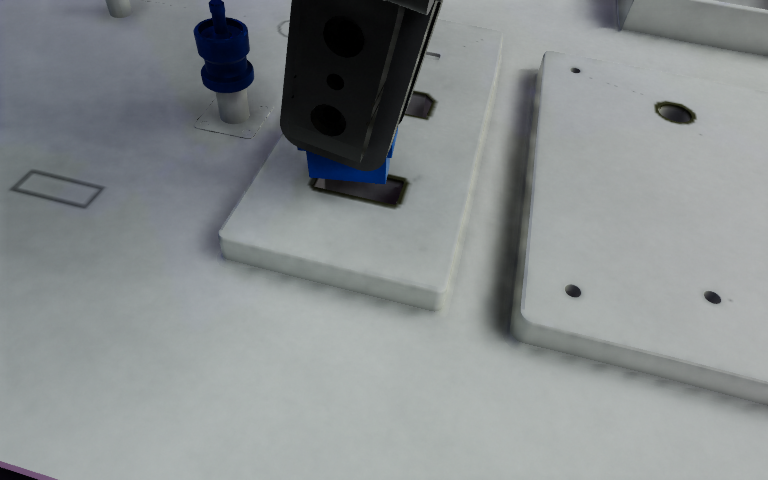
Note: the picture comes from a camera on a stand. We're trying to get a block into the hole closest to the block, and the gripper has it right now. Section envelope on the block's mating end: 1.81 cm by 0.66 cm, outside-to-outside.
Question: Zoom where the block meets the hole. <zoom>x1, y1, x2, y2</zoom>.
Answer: <zoom>230, 60, 420, 250</zoom>
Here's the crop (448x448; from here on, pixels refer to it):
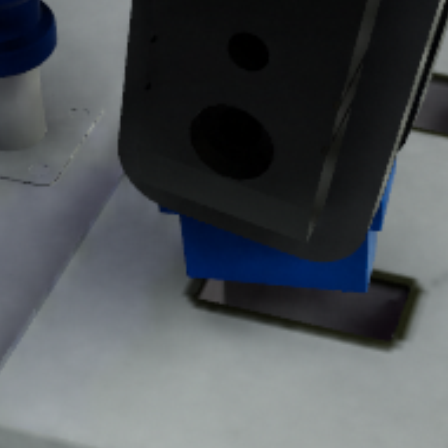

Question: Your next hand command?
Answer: Tilt the block's top 3° right and 2° towards the camera, pivoting on its lower end. Turn it 7° clockwise, as seen from its top. Shift the block 2.2 mm right. Then push it straight in.
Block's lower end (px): (282, 264)
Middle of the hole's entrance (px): (303, 290)
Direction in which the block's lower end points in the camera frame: [-0.02, 0.69, 0.72]
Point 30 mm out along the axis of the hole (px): (316, 23)
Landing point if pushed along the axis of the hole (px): (281, 291)
